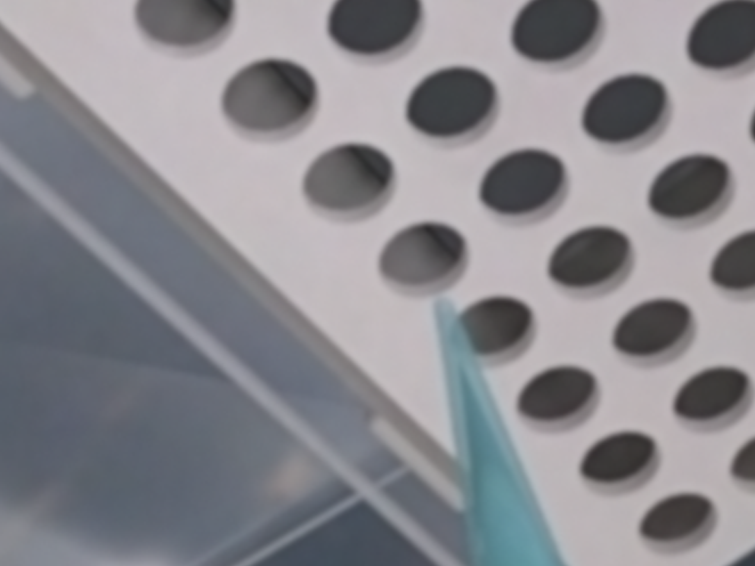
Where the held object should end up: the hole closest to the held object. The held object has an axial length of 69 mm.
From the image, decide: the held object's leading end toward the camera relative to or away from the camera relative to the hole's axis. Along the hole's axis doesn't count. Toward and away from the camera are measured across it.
toward
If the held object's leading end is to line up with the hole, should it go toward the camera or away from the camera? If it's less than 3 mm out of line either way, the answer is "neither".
neither
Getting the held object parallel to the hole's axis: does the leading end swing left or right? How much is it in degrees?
left, 1 deg
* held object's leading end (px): (442, 304)
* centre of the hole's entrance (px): (424, 261)
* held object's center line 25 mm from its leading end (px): (504, 517)
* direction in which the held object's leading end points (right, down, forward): [-0.16, -0.51, 0.85]
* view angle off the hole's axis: 37 deg
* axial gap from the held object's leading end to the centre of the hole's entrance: 8.6 mm
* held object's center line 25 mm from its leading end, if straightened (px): (513, 516)
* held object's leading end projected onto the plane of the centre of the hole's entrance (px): (422, 244)
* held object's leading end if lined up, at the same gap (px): (444, 322)
